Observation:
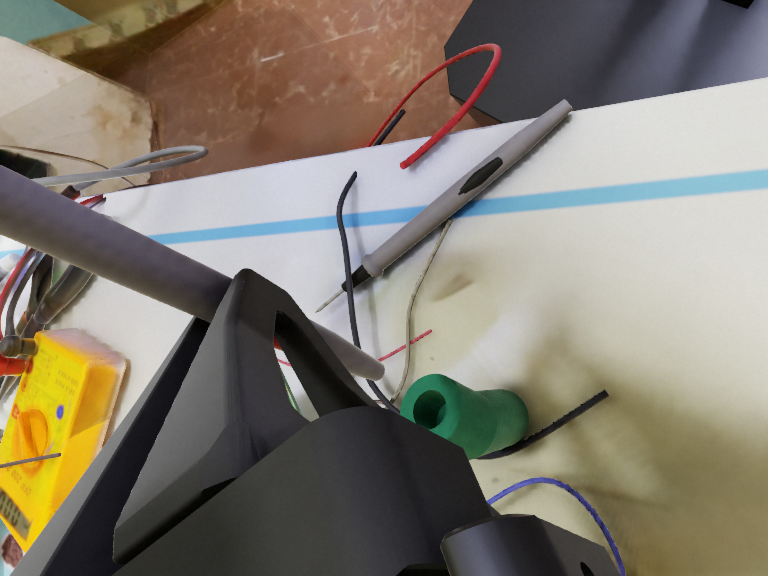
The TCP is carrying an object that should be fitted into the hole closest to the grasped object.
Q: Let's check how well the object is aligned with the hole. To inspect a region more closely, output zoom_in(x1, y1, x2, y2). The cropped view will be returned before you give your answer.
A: zoom_in(290, 300, 480, 490)
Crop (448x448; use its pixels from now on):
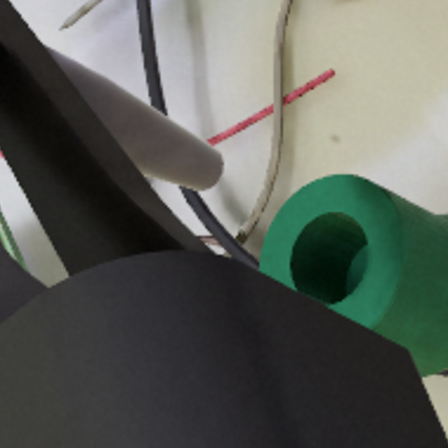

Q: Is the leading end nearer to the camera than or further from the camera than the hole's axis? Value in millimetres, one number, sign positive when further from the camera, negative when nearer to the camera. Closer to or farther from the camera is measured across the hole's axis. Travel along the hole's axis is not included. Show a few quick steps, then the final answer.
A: Leading end at (206, 169), hole at (328, 258)
Gap along the axis ≈ 35.1 mm
Pushed straight in, it lands at (351, 236)
Its miss has a component of 13.1 px nearer to the camera
Scale that way ≈ 5.45 px/mm
Offset = 13.1 / 5.45 = 2.4 mm
=> -2.4

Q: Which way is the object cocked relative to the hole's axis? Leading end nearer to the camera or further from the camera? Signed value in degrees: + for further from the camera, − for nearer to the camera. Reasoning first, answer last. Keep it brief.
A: Leading end at (206, 169)
20 mm back along its center line: (110, 125)
If it were straight, that would be at (103, 121)
The difference has a component of 8.1 px nearer to the camera
At about 5.62 px/mm, that's 8.1 / 5.62 = 1.4 mm
Its rear end leans asin(1.4 / 20) = 4° that way, so its leading end points further from the camera
=> 4

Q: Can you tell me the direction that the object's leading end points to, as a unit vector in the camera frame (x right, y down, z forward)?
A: [0.56, 0.37, 0.74]
